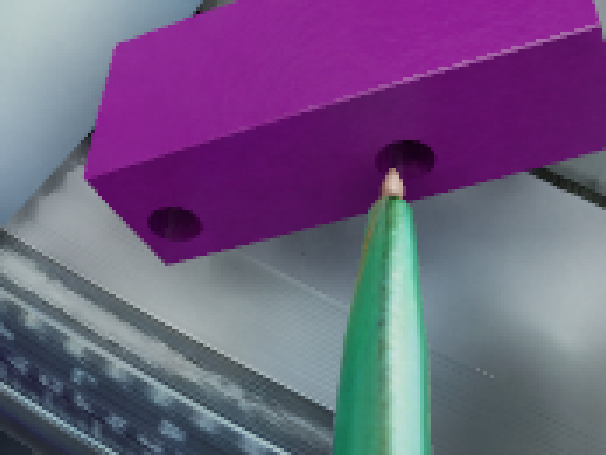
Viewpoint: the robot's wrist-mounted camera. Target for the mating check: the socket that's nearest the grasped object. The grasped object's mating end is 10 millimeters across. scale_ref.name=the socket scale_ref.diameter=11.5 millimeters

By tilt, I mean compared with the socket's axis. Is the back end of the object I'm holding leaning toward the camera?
No.
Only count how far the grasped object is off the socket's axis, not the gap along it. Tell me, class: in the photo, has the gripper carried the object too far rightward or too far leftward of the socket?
It has carried it too far leftward.
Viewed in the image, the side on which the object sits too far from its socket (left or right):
Left
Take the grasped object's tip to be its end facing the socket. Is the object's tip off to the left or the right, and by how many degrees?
The right, 5°
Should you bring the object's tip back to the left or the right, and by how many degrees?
The left, 5°
